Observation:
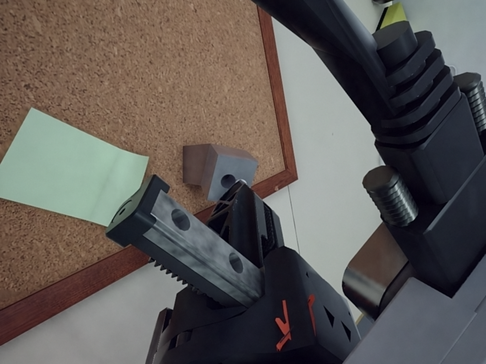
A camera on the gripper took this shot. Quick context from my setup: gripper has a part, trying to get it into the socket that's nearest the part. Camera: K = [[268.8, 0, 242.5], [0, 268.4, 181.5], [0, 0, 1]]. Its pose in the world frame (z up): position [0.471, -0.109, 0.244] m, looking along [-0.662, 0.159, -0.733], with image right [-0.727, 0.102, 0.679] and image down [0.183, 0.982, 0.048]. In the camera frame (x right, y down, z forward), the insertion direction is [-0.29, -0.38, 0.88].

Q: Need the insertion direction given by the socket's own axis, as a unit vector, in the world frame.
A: [-0.44, -0.27, -0.86]
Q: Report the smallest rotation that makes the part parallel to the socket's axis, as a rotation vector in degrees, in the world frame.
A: [-3, -1, 2]
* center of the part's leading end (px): [235, 179]
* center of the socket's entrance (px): [228, 181]
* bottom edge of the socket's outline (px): [228, 188]
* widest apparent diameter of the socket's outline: 15 px
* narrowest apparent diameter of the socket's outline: 14 px
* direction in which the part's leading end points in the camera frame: [-0.27, -0.34, 0.90]
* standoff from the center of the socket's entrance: 0.0 mm
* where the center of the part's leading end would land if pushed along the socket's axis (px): [235, 179]
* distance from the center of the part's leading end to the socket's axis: 5.2 mm
